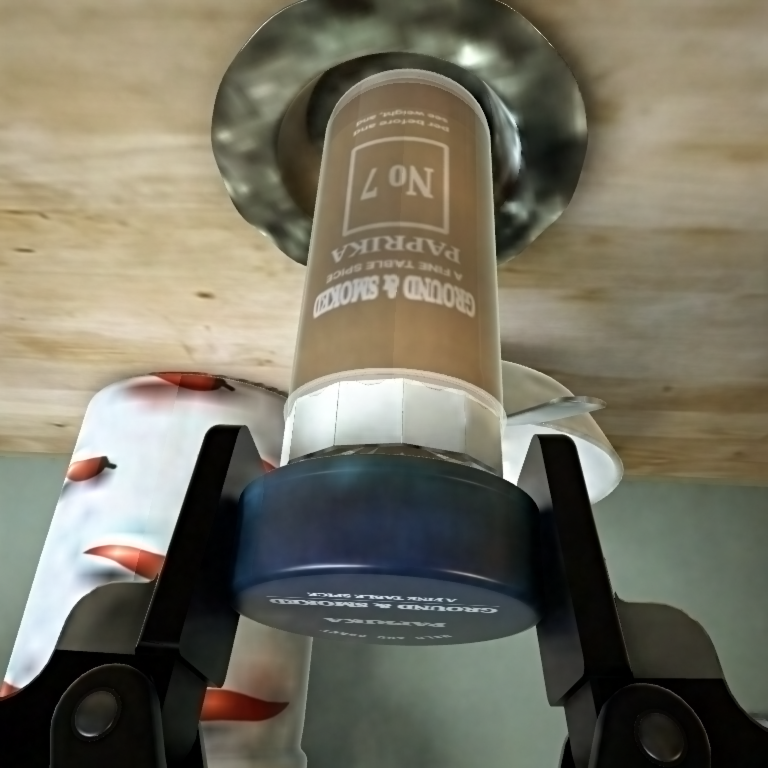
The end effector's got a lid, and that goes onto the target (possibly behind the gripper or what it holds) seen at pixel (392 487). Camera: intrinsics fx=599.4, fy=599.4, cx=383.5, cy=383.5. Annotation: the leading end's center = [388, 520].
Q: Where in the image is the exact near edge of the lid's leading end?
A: [390, 453]
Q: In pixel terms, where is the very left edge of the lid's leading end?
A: [241, 513]
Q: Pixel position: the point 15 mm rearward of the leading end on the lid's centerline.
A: [384, 609]
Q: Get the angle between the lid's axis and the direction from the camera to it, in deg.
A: 69 deg
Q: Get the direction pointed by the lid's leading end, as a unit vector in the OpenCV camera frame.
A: [0.05, -0.83, 0.55]
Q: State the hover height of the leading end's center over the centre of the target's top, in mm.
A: 10 mm
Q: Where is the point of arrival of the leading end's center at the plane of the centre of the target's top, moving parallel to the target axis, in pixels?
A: [390, 464]
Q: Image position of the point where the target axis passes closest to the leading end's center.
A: [390, 538]
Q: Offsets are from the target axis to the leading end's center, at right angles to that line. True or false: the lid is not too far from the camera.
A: True
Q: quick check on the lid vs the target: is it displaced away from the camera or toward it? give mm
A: toward the camera, 13 mm
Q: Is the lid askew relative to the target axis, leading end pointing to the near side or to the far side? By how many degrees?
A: far side, 5 deg
